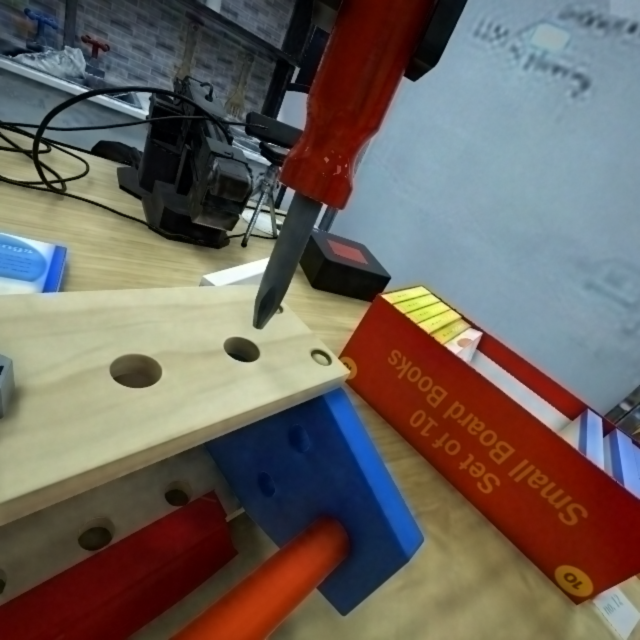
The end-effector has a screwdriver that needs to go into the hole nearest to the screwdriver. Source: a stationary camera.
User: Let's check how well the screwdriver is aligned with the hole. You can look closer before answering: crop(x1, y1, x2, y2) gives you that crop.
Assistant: crop(190, 270, 320, 400)
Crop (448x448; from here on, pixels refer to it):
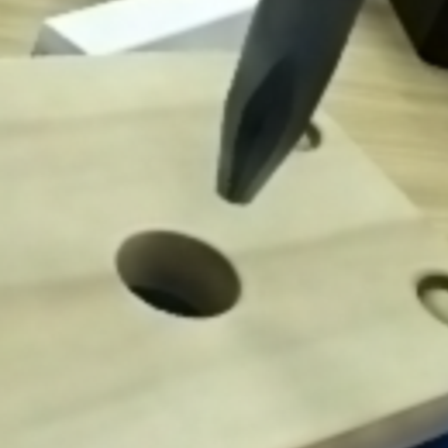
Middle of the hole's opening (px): (179, 271)
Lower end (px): (232, 197)
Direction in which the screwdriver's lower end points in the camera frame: [-0.40, 0.85, 0.34]
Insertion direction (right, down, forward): [-0.42, 0.77, 0.47]
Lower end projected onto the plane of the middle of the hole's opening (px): (199, 271)
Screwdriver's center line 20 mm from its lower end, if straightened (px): (297, 52)
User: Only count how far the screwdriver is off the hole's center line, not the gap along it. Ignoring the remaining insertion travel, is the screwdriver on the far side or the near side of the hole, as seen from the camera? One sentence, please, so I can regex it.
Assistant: It is on the far side.
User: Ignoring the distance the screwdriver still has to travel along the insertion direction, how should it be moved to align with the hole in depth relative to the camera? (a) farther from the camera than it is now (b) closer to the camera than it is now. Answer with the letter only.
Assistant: b
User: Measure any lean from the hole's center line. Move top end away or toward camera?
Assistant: toward
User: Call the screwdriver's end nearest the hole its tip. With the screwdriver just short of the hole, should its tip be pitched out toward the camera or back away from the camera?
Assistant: Back away from the camera
